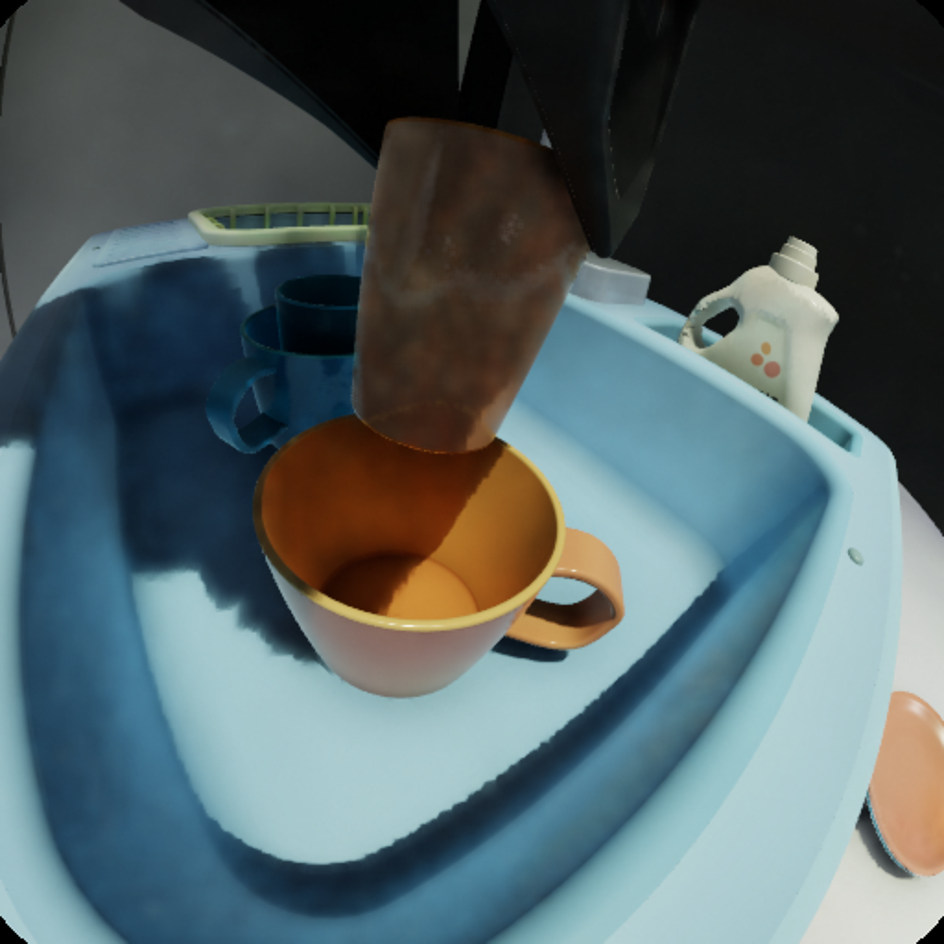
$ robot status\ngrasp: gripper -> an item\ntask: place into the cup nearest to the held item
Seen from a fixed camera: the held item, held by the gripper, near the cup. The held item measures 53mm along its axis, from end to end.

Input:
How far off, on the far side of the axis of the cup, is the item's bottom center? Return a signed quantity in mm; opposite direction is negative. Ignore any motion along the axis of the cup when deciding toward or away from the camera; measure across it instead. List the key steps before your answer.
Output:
Bottom at (424, 414), cup at (412, 491)
Gap along the axis ≈ 7.0 mm
Pushed straight in, it lands at (420, 443)
Its miss has a component of 48.8 px further from the camera
Scale that way ≈ 3.05 px/mm
Offset = 48.8 / 3.05 = 16.0 mm
Final answer: 16.0
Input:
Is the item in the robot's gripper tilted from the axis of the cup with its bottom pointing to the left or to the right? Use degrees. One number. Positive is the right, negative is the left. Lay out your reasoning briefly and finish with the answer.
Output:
Bottom at (424, 414)
50 mm back along its center line: (498, 167)
If it were straight, that would be at (468, 158)
The difference has a component of 32.0 px to the right
At about 5.99 px/mm, that's 32.0 / 5.99 = 5.3 mm
Its tail end leans asin(5.3 / 50) = 6° that way, so its bottom points to the left
Final answer: -6
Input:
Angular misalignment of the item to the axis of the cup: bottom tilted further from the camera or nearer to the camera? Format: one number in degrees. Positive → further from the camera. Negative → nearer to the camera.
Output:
-5
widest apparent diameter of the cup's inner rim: 298 px
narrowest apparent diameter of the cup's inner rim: 203 px
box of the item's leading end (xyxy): [350, 382, 495, 456]
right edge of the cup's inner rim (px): (556, 510)
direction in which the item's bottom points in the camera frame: [-0.29, 0.81, 0.51]
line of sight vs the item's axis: 64 degrees
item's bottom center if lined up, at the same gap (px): (416, 461)
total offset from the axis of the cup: 16.0 mm
